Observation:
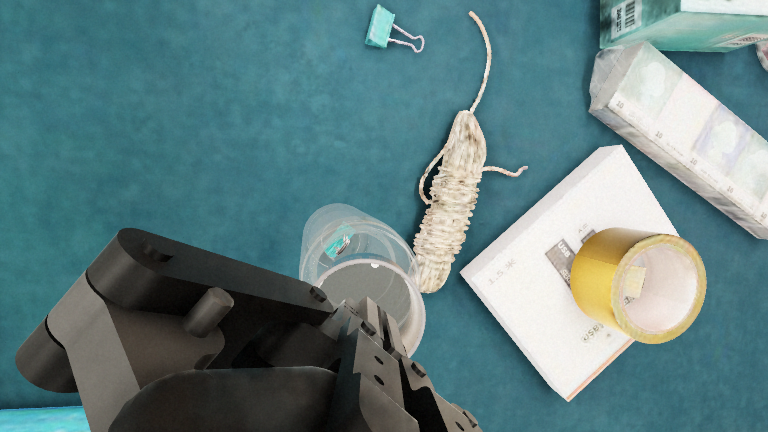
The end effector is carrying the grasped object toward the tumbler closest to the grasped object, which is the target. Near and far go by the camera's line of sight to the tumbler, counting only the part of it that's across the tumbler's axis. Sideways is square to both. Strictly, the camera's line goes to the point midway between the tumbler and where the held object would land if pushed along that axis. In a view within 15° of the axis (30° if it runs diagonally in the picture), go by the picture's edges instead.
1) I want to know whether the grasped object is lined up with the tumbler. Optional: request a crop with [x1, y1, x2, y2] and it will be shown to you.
[300, 180, 520, 400]
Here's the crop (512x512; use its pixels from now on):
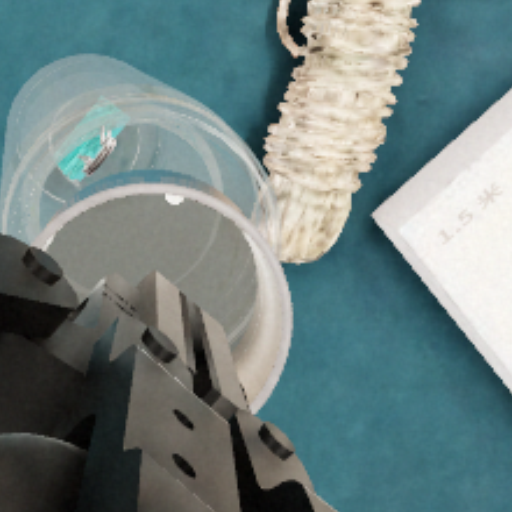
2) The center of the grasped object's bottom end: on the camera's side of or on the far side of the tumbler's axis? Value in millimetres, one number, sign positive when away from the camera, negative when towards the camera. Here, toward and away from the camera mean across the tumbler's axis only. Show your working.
Leading end at x=149, y=286, tumbler at x=148, y=245
Gap along the axis ≈ 19.6 mm
Pushed straight in, it lands at x=136, y=260
Its miss has a component of 7.6 px away from the camera
Scale that way ≈ 4.39 px/mm
Offset = 7.6 / 4.39 = 1.7 mm
=> +1.7
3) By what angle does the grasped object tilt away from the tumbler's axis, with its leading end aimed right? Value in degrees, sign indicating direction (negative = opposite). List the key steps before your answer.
Leading end at x=149, y=286
10 mm back along its center line: x=149, y=302
If it were straight, that would be at x=156, y=302
The difference has a component of 6.5 px left
At about 5.37 px/mm, that's 6.5 / 5.37 = 1.2 mm
Its rear end leans asin(1.2 / 10) = 7° that way, so its leading end points right
=> +7
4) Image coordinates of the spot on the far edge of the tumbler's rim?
x=201, y=350
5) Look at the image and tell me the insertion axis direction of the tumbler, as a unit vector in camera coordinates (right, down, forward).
[-0.19, -0.08, 0.98]
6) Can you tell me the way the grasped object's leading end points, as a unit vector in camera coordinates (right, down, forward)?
[-0.06, -0.09, 0.99]
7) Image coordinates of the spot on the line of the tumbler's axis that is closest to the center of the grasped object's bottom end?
x=161, y=270
